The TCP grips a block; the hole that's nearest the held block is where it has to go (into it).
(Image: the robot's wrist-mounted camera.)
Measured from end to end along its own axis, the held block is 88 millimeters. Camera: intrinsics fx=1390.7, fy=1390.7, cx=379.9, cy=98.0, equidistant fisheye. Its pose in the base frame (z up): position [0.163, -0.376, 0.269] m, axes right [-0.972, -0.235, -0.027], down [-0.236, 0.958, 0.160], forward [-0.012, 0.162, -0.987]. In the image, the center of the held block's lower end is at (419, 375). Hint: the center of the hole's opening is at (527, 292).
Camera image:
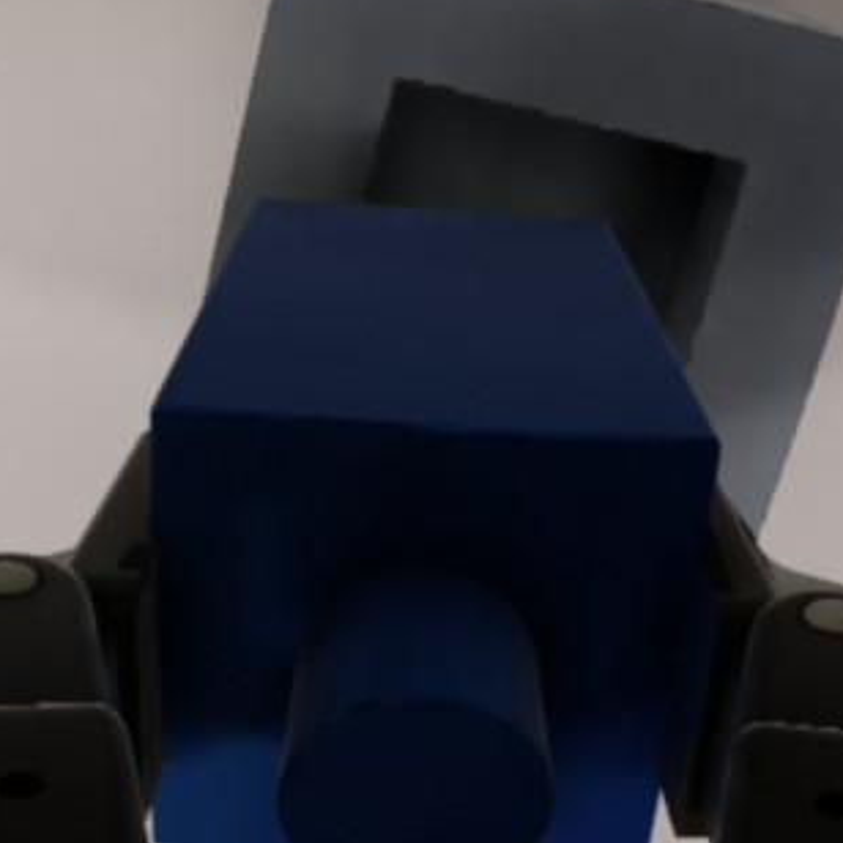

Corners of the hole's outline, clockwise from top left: (394, 75), (747, 161), (646, 488), (310, 414)
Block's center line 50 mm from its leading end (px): (418, 559)
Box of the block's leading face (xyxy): [241, 196, 608, 537]
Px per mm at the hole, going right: 7.1
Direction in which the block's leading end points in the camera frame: [0.03, -0.16, 0.99]
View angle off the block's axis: 21°
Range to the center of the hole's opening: 19.8 cm
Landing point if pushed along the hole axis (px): (419, 326)

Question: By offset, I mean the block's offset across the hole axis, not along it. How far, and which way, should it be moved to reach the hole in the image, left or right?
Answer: 15.8 mm right

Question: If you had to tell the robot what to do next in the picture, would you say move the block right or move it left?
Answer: I'd say move it right.

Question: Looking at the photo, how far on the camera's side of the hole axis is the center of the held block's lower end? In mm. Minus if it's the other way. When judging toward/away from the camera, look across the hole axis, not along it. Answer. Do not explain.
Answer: -3.0

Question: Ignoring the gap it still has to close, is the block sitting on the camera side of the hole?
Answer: No

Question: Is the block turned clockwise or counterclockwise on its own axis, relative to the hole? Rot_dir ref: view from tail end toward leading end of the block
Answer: Counterclockwise

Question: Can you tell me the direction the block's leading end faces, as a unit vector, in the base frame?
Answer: [0.00, 0.00, -1.00]

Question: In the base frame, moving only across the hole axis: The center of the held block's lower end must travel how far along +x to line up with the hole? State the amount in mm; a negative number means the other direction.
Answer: -13.6

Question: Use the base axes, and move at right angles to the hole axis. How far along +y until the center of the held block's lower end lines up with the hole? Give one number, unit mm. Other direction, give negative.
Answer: -8.5

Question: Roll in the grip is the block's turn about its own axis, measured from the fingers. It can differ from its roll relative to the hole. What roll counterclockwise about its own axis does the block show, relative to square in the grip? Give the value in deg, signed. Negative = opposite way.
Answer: -1

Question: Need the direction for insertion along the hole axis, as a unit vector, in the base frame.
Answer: [0.00, 0.00, -1.00]
